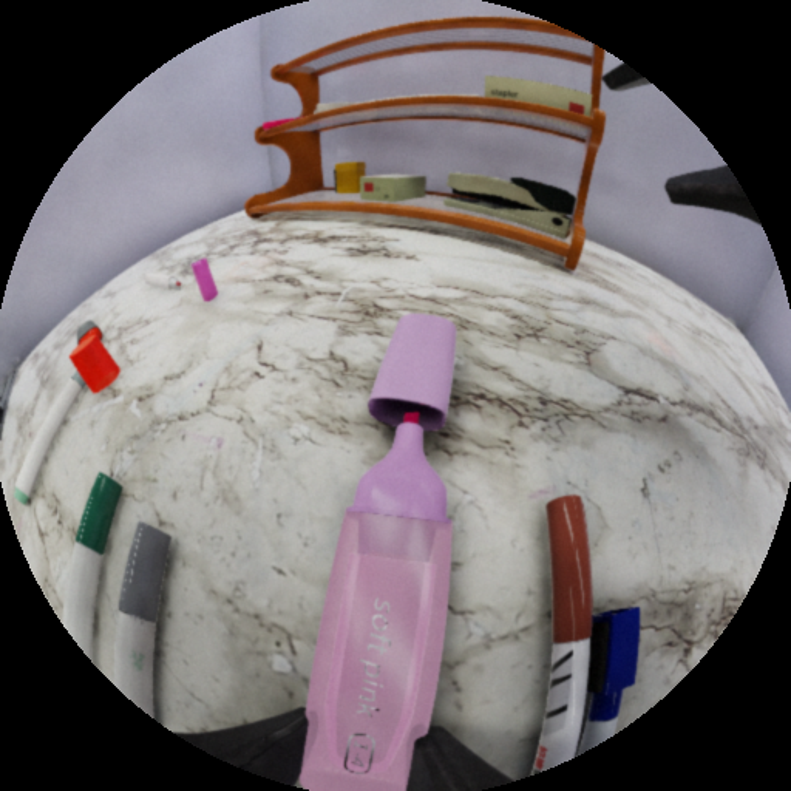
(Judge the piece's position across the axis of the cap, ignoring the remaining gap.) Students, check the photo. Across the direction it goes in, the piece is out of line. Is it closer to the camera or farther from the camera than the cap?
Closer
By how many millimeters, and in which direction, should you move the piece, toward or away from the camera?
4.1 mm away from the camera
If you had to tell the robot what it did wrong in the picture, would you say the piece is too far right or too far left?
I'd say it's too far right.
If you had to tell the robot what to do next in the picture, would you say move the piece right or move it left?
I'd say move it left.
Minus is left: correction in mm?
-1.4 mm
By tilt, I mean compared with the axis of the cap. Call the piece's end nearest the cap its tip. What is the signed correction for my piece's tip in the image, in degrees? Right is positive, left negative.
5°
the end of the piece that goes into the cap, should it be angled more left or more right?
right
